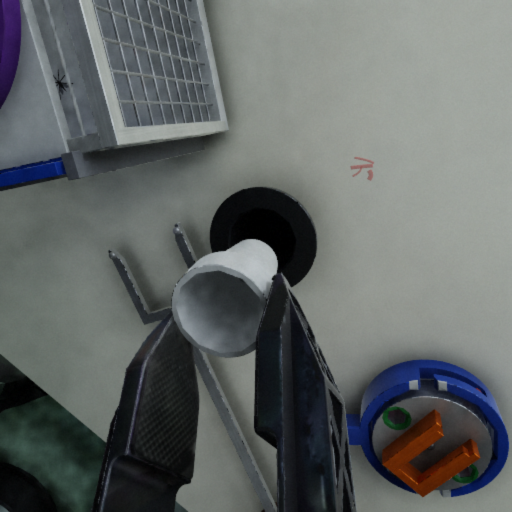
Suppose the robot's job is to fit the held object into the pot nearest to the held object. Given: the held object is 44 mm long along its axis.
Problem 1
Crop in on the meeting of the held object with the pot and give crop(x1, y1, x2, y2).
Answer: crop(150, 160, 340, 350)
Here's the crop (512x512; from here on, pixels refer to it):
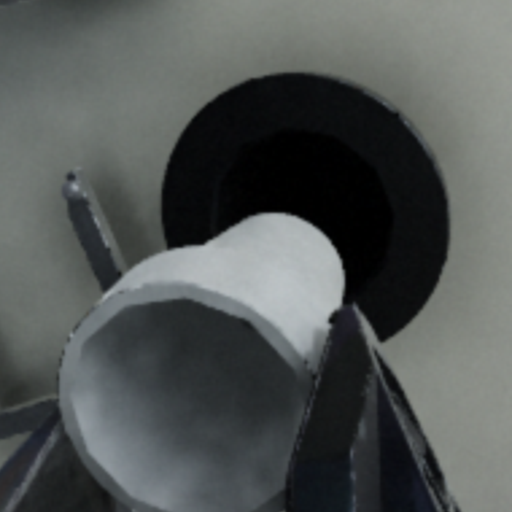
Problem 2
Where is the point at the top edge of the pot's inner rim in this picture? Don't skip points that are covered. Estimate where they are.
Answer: (300, 132)
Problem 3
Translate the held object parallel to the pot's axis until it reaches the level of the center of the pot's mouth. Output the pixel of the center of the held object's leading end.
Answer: (315, 233)
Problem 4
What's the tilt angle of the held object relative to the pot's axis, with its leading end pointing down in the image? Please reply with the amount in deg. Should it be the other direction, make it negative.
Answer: -3
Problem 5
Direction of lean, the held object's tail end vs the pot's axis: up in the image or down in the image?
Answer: Down
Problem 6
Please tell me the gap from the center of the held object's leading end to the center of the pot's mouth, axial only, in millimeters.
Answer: 22.1 mm
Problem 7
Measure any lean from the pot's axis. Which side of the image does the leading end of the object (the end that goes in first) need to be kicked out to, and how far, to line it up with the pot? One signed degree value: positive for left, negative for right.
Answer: -2°
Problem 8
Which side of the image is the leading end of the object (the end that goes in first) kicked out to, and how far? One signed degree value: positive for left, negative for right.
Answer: 2°
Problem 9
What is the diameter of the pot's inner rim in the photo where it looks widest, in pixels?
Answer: 181 px
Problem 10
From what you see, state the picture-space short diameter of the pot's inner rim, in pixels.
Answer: 167 px
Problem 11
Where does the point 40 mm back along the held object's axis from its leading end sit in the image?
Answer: (197, 397)
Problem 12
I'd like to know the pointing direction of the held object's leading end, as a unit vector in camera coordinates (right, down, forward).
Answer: [0.24, -0.35, 0.91]
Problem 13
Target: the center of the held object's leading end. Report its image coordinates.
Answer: (279, 275)
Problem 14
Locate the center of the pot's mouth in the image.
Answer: (300, 222)
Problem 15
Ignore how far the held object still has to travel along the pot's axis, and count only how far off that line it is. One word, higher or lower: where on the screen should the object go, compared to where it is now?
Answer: higher
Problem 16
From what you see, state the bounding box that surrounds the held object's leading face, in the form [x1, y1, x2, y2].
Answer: [214, 211, 345, 337]
